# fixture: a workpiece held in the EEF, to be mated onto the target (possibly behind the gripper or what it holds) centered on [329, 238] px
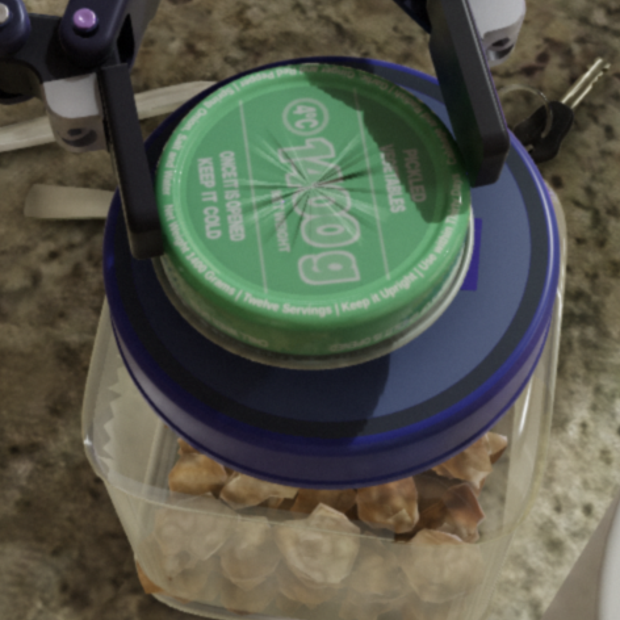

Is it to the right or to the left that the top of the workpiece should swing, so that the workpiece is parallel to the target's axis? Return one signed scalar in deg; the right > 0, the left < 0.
-1

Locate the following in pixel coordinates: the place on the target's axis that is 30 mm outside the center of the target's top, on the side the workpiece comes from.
x=329, y=170

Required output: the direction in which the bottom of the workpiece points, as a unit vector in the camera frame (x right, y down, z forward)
[0.01, 0.43, 0.90]

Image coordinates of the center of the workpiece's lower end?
x=310, y=226

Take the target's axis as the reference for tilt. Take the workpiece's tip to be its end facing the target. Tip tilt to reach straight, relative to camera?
2° away from the camera.

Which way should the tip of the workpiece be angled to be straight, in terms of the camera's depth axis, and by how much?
Away from the camera, 2°

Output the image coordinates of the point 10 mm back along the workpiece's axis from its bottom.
x=311, y=202

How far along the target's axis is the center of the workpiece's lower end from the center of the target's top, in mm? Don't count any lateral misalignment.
22.9 mm

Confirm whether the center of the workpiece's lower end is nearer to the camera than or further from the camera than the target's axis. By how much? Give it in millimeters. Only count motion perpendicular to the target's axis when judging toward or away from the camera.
10.5 mm nearer

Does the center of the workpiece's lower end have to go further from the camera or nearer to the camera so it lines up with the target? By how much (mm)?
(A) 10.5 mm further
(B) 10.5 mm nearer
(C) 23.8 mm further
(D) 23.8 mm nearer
A

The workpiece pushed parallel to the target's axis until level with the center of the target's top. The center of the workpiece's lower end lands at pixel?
x=312, y=275

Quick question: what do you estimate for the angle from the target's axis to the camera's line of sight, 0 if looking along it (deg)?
31

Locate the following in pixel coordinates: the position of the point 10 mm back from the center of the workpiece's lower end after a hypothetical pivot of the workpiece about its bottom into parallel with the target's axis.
x=310, y=203

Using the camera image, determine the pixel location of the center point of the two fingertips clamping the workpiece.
x=325, y=233
